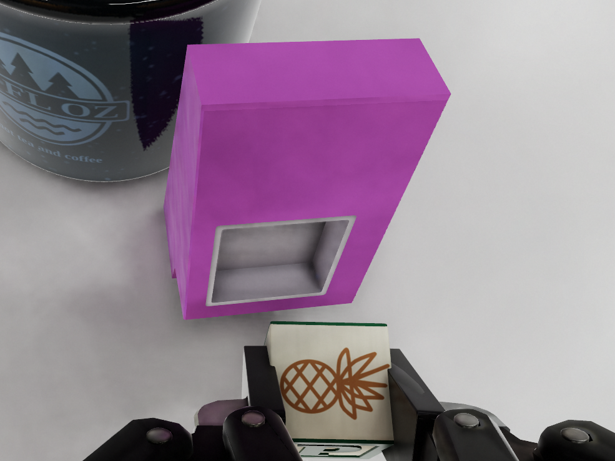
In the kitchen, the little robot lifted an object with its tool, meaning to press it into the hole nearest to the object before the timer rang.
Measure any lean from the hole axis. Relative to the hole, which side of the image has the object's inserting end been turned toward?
Right

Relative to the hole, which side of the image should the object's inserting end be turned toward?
Left

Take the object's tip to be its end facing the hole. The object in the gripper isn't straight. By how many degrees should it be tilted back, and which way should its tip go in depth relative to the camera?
9°, tip away from the camera

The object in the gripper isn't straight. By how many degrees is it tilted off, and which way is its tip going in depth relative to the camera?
9°, tip toward the camera

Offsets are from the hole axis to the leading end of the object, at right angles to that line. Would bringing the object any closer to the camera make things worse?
No

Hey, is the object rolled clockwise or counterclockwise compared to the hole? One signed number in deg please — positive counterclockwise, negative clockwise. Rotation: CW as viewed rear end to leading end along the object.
5

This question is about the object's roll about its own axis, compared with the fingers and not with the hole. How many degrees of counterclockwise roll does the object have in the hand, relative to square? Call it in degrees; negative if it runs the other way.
0

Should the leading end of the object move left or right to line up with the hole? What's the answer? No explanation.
left

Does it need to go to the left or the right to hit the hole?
left
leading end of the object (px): (319, 339)
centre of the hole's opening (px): (276, 263)
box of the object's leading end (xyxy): [261, 320, 388, 355]
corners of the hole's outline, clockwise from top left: (221, 229), (349, 219), (321, 292), (211, 303)
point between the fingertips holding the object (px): (318, 381)
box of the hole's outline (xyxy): [211, 219, 349, 303]
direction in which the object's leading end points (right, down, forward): [0.02, -0.93, 0.38]
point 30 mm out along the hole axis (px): (302, 360)
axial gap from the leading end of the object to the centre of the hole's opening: 20.3 mm
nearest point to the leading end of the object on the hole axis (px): (293, 327)
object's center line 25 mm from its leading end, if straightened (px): (345, 426)
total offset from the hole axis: 12.0 mm
